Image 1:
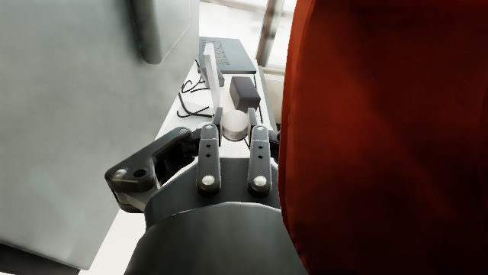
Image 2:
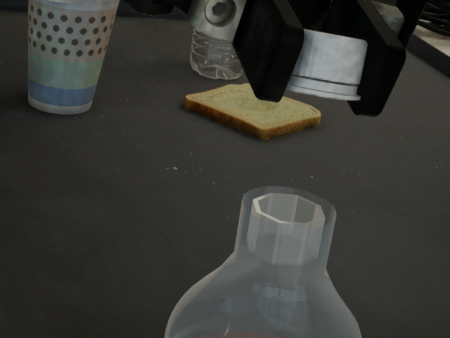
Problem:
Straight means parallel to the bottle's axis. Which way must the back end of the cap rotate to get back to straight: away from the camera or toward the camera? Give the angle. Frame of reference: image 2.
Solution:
Toward the camera, 14°

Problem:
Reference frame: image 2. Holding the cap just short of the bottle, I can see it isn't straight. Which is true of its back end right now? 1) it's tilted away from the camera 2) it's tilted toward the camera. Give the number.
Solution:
1

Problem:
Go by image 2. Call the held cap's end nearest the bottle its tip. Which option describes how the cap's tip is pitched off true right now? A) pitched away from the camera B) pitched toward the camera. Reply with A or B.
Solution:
B
